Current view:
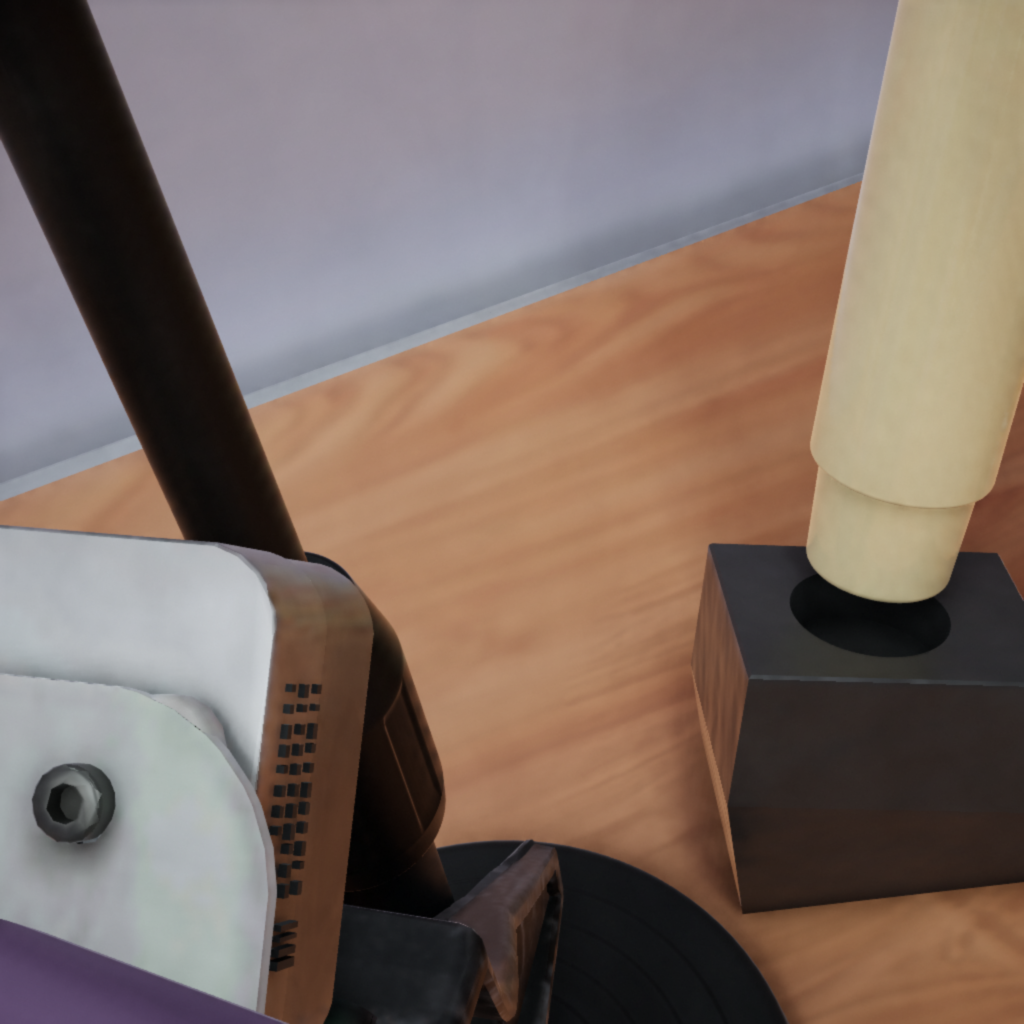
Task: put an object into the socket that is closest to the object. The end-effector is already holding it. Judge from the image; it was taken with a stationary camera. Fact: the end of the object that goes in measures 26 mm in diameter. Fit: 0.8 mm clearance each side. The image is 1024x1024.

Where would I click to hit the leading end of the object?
(876, 566)

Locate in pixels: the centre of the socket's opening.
(870, 612)

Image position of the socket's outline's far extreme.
(877, 572)

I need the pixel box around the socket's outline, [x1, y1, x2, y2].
[789, 569, 950, 657]

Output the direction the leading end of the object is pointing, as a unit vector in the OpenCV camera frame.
[-0.11, 0.86, 0.50]

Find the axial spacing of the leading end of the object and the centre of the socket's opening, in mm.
4 mm

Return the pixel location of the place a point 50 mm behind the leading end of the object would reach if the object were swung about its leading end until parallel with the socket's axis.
(929, 303)

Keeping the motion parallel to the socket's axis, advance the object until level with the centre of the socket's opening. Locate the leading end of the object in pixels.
(872, 587)

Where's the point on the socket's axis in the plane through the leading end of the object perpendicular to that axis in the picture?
(874, 590)

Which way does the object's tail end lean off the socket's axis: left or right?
Right

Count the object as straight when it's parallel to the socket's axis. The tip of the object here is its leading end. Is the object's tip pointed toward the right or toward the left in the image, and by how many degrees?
Toward the left, 2°

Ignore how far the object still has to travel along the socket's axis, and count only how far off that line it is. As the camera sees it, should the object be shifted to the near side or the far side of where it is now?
the near side

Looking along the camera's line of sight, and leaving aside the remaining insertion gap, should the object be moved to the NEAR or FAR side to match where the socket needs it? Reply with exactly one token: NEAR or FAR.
NEAR
